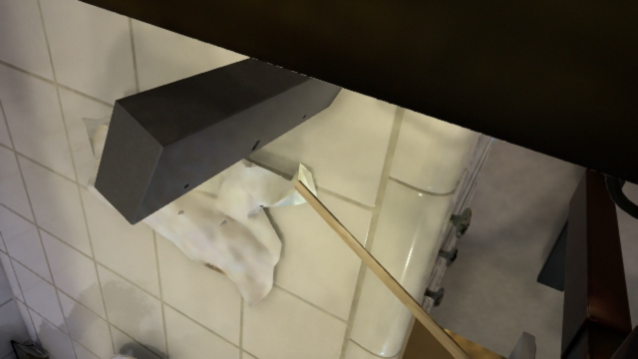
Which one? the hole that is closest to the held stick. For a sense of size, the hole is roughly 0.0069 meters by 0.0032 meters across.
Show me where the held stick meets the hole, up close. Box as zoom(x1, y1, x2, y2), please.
zoom(210, 130, 340, 260)
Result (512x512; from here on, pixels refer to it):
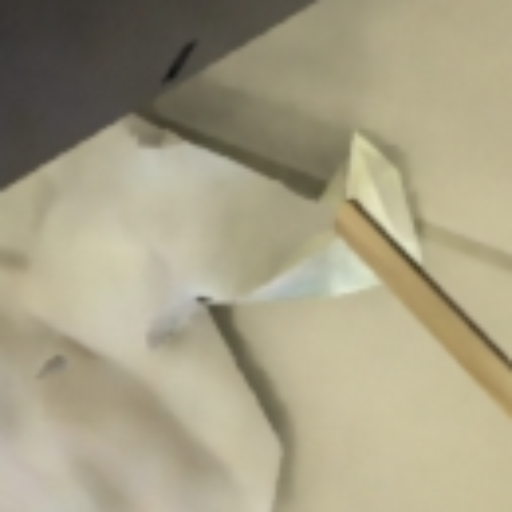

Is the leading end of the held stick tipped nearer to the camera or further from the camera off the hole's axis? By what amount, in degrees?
Further, 18°

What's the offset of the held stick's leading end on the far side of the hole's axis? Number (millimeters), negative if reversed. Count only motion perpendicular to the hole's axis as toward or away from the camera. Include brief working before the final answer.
Leading end at (341, 212), hole at (179, 61)
Gap along the axis ≈ 26.3 mm
Pushed straight in, it lands at (179, 59)
Its miss has a component of 1.7 px nearer to the camera
Scale that way ≈ 2.16 px/mm
Offset = 1.7 / 2.16 = 0.8 mm
Final answer: -0.8
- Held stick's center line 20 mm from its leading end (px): (455, 328)
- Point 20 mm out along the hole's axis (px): (302, 176)
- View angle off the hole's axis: 75°
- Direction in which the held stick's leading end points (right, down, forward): [-0.65, -0.65, 0.40]
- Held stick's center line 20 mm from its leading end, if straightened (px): (468, 330)
